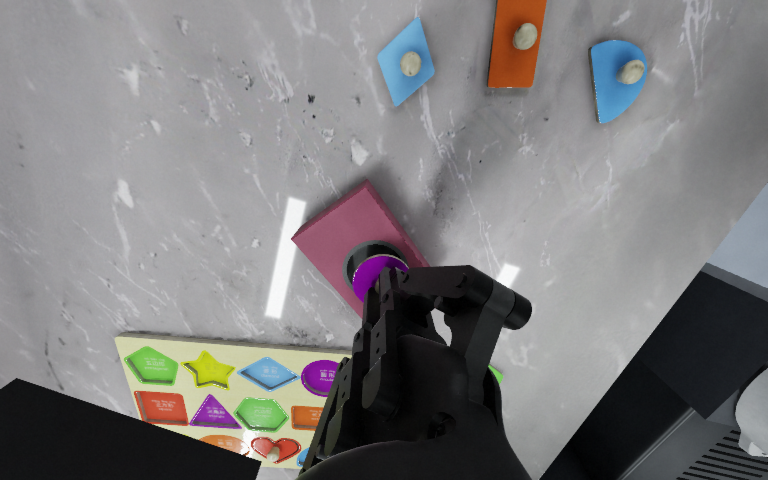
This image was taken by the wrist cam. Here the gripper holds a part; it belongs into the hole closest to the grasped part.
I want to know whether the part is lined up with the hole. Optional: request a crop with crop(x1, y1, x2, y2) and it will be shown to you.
crop(320, 180, 440, 300)
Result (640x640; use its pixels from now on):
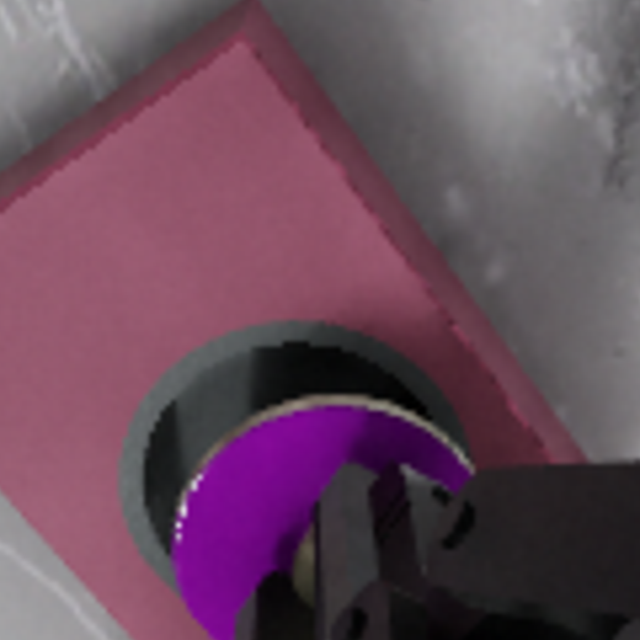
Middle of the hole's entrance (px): (296, 485)
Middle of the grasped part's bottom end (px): (331, 536)
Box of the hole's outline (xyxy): [142, 343, 449, 617]
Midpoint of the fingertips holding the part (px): (362, 596)
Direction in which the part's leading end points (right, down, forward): [-0.07, -0.39, 0.92]
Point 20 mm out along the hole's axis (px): (292, 560)
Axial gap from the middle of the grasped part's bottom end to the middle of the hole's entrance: 10.4 mm
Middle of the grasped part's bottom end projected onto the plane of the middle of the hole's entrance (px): (332, 498)
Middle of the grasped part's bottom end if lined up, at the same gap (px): (294, 522)
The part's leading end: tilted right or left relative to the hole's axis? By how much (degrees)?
Left, 3.7°
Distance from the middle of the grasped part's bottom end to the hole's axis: 5.4 mm
